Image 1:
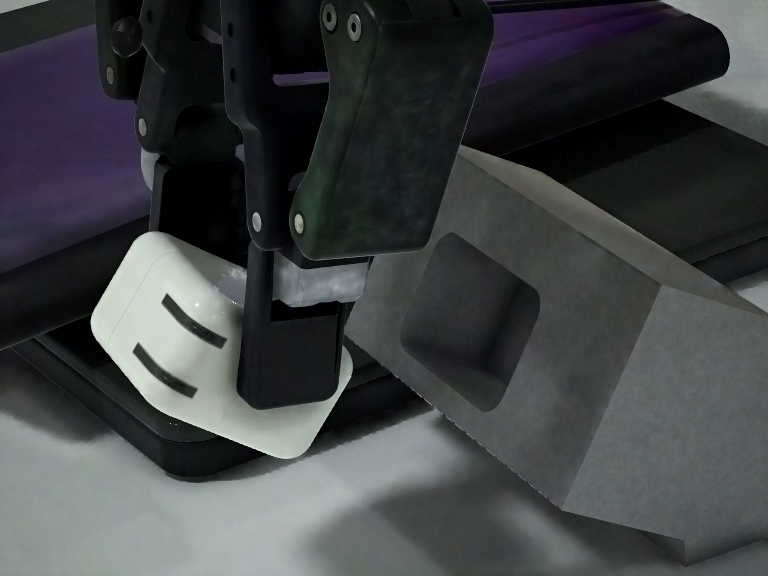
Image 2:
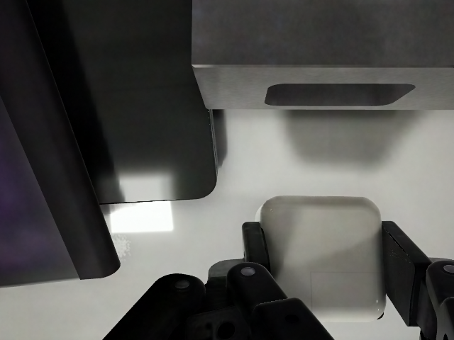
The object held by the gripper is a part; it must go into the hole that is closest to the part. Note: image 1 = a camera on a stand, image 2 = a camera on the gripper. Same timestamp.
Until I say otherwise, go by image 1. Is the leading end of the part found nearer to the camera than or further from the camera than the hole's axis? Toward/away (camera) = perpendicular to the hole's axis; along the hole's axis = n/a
Further
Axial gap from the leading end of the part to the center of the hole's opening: 35.5 mm
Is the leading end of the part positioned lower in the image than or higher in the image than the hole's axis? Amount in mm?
22.8 mm lower
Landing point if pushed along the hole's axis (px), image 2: [313, 110]
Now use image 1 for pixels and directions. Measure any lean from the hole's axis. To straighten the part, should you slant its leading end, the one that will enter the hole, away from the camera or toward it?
toward
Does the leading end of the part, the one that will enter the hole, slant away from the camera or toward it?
away
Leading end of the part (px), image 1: [298, 376]
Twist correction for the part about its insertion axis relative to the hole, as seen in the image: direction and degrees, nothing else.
counterclockwise 4°
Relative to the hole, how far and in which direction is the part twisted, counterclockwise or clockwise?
It's twisted 4° clockwise.
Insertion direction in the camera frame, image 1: [0.79, 0.23, 0.56]
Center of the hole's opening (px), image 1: [467, 320]
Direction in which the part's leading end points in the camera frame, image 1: [0.74, 0.34, 0.58]
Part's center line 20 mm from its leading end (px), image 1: [230, 348]
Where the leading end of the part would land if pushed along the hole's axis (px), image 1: [421, 409]
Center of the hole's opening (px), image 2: [334, 95]
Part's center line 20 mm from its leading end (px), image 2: [315, 250]
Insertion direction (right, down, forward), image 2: [0.01, -1.00, 0.08]
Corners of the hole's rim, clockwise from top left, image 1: [444, 225], [547, 296], [492, 420], [393, 342]
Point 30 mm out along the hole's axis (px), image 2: [335, 182]
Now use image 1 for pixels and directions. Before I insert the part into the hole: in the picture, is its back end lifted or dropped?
Lifted
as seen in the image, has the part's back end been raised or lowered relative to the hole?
it's been raised.
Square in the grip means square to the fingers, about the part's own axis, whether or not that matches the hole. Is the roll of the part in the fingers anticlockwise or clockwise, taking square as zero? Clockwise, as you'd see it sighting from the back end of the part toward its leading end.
Clockwise
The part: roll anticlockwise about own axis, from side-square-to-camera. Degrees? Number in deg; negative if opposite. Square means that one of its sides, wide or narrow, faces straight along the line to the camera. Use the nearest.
-14
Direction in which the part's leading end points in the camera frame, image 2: [0.01, -0.98, 0.20]
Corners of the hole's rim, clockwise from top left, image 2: [269, 83], [421, 83], [387, 106], [263, 105]
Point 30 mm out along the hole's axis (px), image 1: [364, 290]
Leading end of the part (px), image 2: [314, 199]
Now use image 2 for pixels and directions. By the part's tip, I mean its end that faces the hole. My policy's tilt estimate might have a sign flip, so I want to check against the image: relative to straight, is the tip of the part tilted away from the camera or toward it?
The tip is tilted away from the camera.
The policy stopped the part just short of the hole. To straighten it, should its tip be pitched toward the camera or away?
Its tip should be pitched toward the camera.
